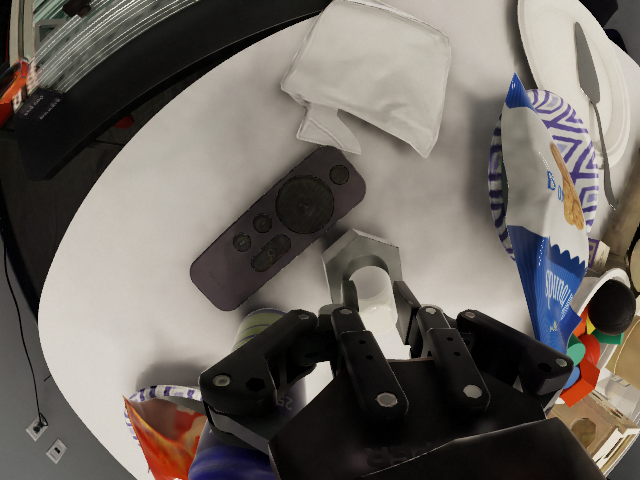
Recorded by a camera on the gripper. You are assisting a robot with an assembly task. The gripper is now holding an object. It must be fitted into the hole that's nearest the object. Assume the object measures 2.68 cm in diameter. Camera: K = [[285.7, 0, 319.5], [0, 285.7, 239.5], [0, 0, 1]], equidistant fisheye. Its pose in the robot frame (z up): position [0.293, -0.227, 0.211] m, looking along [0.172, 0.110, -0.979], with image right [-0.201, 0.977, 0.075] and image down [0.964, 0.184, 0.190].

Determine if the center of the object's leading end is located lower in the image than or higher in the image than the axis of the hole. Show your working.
Leading end at [369, 284], hole at [366, 276]
Gap along the axis ≈ 6.2 mm
Pushed straight in, it lands at [367, 281]
Its miss has a component of 4.2 px toward the bottom of the picture
Scale that way ≈ 1.46 px/mm
Offset = 4.2 / 1.46 = 2.9 mm
Final answer: Lower

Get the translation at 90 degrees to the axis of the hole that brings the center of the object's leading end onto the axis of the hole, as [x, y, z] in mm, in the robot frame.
[-2.6, -1.3, 0.0]

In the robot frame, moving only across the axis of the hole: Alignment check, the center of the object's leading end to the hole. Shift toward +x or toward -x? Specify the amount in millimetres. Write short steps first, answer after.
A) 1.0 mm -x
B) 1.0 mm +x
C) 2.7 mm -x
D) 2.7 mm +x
Move to the right ≈ -0.8 mm, along [-0.20, 0.98, 0.00]
Move toward the bottom of the picture ≈ -2.9 mm, along [0.98, 0.20, 0.00]
x: -0.8 × -0.2 + -2.9 × 0.98 = -2.7 mm
Final answer: C

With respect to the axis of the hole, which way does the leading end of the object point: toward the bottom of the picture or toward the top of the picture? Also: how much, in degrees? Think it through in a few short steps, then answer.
Leading end at [369, 284]
30 mm back along its center line: [376, 314]
If it were straight, that would be at [382, 303]
The difference has a component of 12.1 px toward the bottom of the picture
At about 1.69 px/mm, that's 12.1 / 1.69 = 7.2 mm
Its rear end leans asin(7.2 / 30) = 14° that way, so its leading end points toward the top of the picture
Final answer: 14° up

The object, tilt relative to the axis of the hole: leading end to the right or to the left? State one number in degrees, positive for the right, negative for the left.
+5

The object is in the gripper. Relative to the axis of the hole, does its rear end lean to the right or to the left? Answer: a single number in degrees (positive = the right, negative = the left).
-5

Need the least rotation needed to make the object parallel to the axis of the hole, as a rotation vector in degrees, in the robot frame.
[-3, -15, 0]

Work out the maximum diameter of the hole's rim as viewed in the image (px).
48

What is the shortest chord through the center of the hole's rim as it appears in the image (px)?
43

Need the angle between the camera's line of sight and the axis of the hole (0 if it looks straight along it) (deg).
23

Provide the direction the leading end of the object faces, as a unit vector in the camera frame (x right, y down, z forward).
[0.02, -0.42, 0.91]

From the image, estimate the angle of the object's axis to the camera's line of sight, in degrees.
35

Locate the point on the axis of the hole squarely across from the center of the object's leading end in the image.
[368, 280]

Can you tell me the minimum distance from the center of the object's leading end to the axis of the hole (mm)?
3.0
